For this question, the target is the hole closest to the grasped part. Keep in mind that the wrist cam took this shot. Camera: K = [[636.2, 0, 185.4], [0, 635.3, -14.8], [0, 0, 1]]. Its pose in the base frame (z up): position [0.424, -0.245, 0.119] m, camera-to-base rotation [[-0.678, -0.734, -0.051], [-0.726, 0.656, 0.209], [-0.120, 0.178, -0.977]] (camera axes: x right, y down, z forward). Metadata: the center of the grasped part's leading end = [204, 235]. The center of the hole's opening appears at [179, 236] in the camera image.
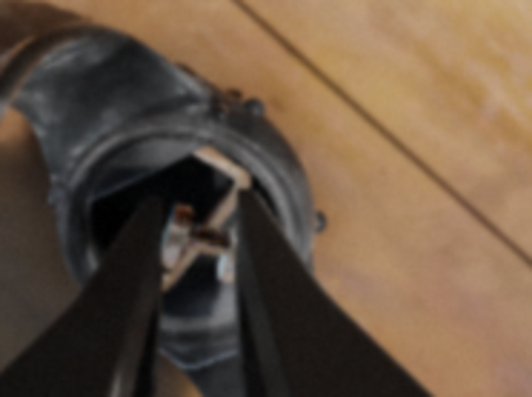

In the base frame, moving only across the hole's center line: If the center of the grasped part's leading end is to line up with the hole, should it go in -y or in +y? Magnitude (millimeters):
5 mm +y
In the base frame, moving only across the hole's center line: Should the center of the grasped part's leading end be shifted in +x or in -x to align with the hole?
+x
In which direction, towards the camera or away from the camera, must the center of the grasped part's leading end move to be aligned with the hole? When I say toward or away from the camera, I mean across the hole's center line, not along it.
away
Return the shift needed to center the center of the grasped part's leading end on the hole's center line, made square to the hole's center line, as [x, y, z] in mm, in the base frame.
[1.3, 5.4, 0.0]
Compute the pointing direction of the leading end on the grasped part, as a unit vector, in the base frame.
[0.32, -0.19, -0.93]
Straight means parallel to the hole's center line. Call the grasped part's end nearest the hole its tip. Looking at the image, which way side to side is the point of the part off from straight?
Left
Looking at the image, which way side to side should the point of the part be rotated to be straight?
Right
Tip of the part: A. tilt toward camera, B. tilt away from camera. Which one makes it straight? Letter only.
B
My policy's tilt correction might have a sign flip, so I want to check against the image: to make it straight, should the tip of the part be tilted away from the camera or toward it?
The tip should be tilted away from the camera.
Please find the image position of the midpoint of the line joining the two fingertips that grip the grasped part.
[198, 223]
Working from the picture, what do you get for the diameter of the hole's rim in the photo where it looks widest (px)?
203
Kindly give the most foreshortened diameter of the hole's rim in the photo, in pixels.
181
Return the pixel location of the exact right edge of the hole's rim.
[279, 259]
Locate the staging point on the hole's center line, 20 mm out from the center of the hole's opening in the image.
[161, 312]
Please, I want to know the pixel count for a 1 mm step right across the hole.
5.6
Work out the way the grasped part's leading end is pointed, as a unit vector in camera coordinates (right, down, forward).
[0.03, -0.53, 0.85]
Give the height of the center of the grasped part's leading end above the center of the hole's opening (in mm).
3
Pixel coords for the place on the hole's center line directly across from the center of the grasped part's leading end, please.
[176, 247]
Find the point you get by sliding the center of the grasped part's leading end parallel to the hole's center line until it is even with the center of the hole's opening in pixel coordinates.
[206, 223]
